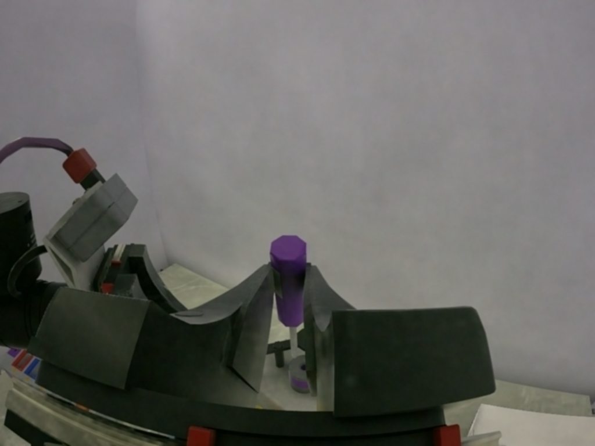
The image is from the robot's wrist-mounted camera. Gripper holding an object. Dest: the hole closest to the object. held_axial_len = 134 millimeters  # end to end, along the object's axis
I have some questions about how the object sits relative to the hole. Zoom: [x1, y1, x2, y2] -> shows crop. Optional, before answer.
[230, 300, 330, 400]
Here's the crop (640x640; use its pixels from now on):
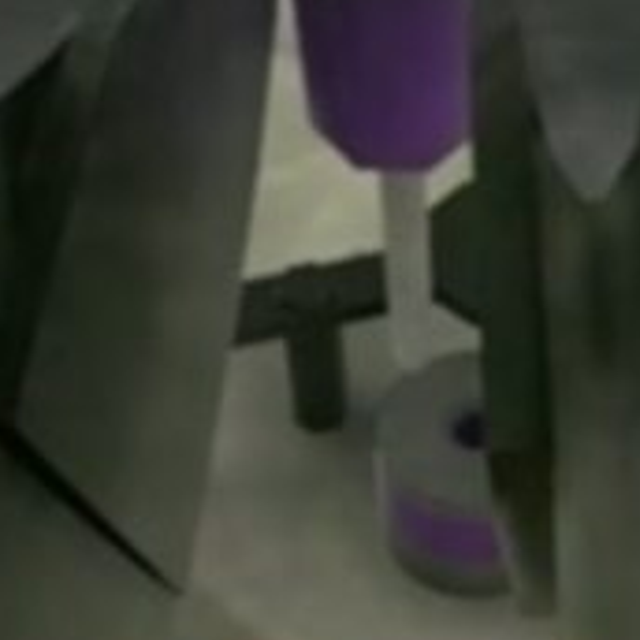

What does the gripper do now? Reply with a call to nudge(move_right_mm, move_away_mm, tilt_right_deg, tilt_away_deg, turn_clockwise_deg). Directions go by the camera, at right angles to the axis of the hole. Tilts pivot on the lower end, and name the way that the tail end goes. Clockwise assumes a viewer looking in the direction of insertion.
nudge(8.2, 0.8, 0, 18, 0)

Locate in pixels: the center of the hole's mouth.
(477, 424)

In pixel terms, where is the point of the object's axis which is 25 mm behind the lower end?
(408, 286)

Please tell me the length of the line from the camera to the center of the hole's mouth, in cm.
26.1 cm

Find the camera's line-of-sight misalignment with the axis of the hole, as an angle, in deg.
38

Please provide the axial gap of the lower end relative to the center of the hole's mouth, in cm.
1.5

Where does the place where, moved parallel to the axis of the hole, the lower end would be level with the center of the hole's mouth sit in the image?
(416, 430)

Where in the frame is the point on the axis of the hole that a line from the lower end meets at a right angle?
(476, 355)

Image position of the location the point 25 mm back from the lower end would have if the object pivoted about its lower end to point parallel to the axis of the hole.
(407, 234)
